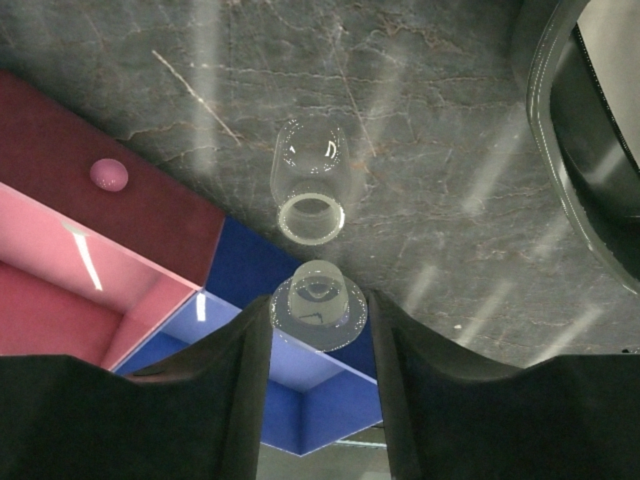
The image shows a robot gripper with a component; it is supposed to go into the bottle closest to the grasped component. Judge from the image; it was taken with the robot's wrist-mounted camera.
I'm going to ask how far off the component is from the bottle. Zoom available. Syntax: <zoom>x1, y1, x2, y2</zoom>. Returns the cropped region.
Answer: <zoom>220, 100, 450, 330</zoom>
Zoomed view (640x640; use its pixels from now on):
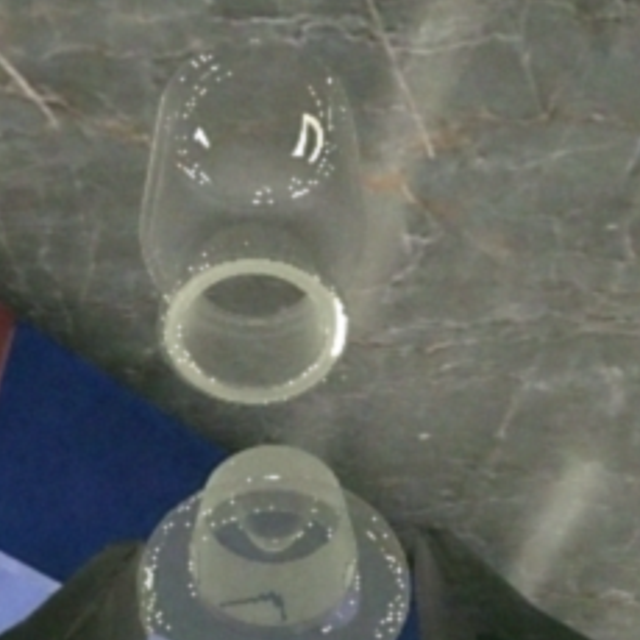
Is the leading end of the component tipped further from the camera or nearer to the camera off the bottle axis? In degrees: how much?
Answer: 13.7 degrees further
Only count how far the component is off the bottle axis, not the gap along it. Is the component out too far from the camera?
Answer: Yes
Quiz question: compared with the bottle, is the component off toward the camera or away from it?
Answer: Away from it
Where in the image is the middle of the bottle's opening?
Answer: (254, 334)
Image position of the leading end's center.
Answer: (272, 506)
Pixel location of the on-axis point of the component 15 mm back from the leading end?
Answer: (273, 563)
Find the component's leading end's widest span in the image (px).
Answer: 143
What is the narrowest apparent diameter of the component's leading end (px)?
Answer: 120
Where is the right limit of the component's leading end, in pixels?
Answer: (344, 506)
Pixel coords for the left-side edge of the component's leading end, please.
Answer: (201, 506)
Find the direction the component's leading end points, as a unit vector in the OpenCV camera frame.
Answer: [-0.01, -0.45, 0.89]
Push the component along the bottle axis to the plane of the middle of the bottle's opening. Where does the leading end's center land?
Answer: (270, 375)
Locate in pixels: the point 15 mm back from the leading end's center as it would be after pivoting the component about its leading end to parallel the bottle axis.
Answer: (274, 581)
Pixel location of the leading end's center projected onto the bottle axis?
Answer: (253, 463)
